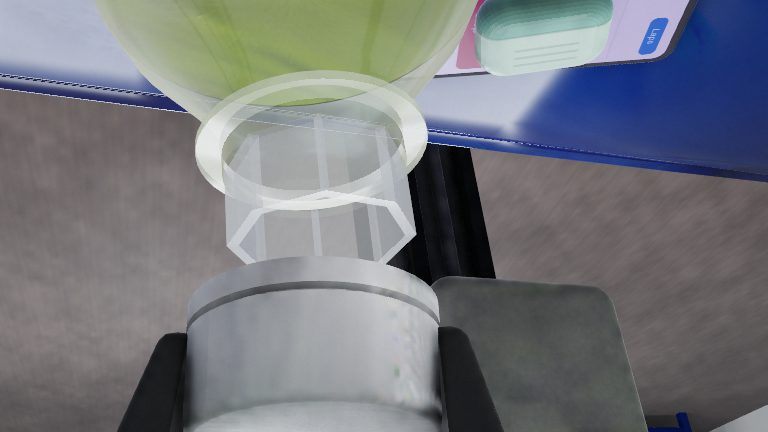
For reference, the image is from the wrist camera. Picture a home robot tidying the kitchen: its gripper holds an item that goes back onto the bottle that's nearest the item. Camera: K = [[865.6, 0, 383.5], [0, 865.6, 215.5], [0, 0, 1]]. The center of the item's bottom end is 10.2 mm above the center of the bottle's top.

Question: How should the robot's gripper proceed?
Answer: Tilt the item's tail end 4.2° right, pivoting on its leading end. Shift the item 1.8 mm right. Then push it straight on.
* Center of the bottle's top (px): [322, 240]
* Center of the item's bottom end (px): [314, 312]
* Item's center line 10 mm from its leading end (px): [315, 390]
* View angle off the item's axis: 66.6°
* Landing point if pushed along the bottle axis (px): [308, 240]
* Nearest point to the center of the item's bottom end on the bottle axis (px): [328, 311]
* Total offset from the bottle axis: 1.8 mm
